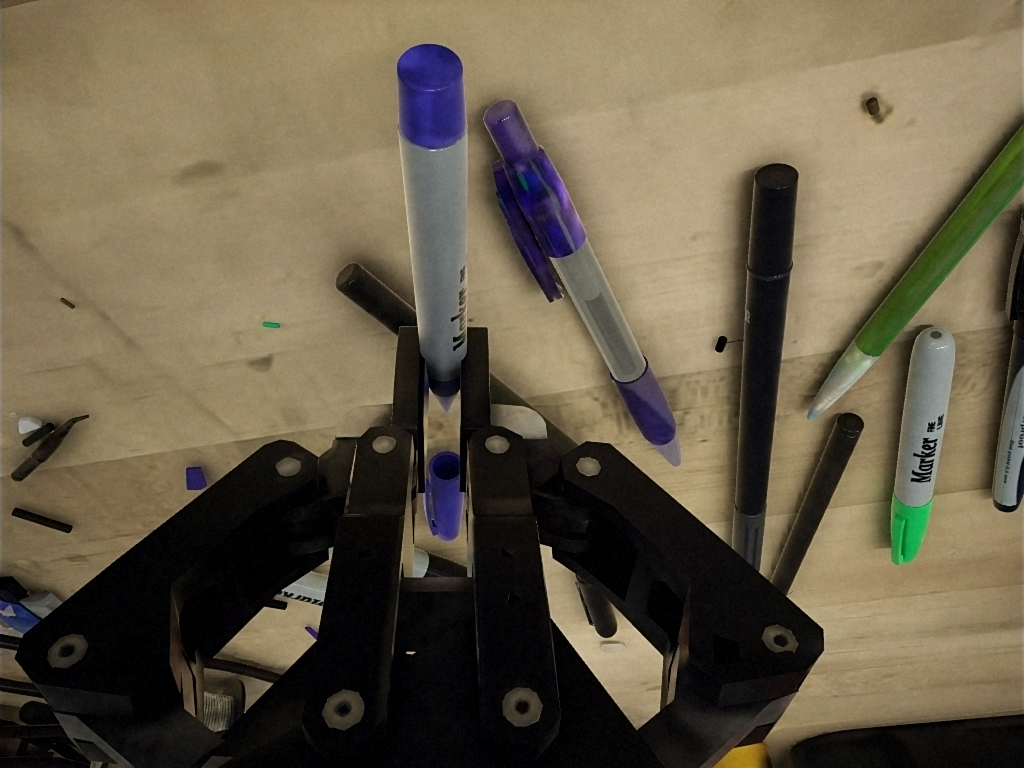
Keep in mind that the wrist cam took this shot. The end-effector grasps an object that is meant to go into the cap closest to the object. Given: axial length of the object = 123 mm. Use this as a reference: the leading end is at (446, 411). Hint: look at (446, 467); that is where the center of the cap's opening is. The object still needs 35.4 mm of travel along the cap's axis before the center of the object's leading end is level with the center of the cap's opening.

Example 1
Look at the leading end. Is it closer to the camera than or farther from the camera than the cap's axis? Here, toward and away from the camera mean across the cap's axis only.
closer

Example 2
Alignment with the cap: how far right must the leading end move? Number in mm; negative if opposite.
-0.3

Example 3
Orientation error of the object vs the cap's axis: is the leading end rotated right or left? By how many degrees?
1° right

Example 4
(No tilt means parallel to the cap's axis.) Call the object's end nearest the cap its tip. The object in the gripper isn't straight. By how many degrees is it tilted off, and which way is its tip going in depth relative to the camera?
10°, tip away from the camera

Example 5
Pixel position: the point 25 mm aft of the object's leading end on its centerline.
(444, 373)

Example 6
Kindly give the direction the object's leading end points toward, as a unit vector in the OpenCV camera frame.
[-0.06, 0.42, 0.90]

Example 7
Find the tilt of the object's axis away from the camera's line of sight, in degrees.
23

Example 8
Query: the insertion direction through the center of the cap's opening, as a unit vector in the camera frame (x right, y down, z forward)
[-0.06, 0.58, 0.81]

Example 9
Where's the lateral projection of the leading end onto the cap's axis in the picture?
(445, 406)

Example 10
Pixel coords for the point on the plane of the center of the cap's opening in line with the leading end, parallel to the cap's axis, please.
(447, 472)

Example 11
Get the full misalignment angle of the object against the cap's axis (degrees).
10
